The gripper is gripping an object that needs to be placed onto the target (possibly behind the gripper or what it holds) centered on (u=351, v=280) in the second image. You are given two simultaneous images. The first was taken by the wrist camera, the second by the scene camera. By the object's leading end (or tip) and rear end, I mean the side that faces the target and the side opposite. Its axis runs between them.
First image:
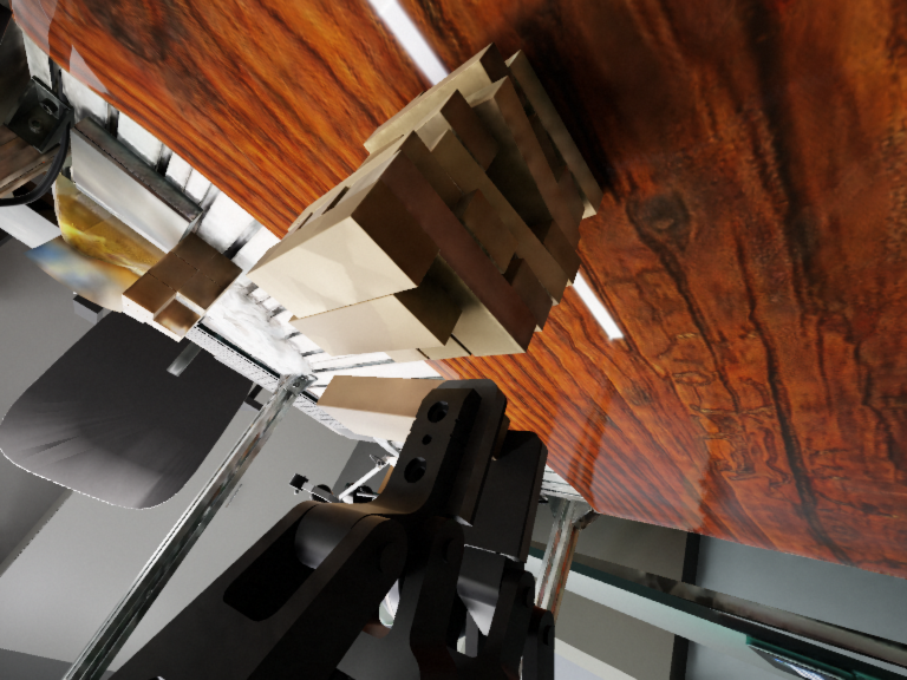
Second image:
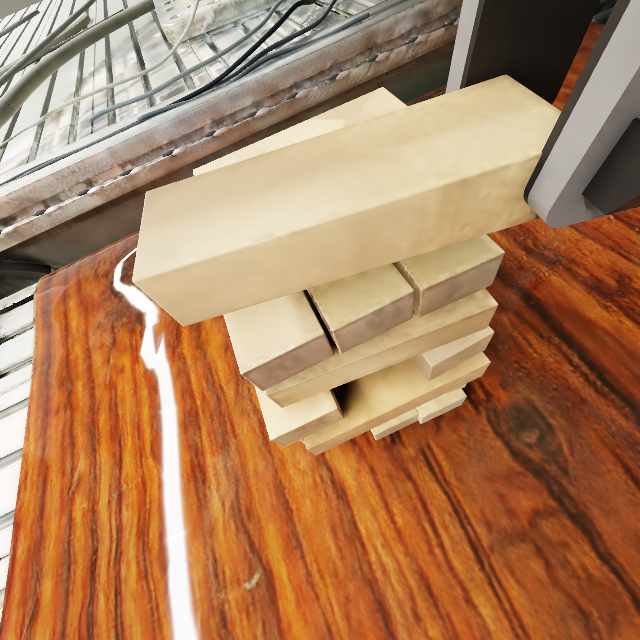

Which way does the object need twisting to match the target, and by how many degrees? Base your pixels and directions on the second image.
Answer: Counterclockwise, 5°
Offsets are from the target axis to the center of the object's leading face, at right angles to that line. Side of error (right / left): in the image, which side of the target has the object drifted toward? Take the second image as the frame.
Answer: Right
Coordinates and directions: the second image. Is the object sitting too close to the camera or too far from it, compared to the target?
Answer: Too close
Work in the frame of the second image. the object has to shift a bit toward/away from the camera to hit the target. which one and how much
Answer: away, 4.6 mm
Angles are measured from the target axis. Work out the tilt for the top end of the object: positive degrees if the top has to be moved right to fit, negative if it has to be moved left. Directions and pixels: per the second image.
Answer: -2°
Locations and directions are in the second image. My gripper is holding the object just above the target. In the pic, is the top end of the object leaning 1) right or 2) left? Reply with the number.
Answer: 1
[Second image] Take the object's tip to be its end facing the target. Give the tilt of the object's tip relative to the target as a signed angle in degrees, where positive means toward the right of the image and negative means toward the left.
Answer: -2°
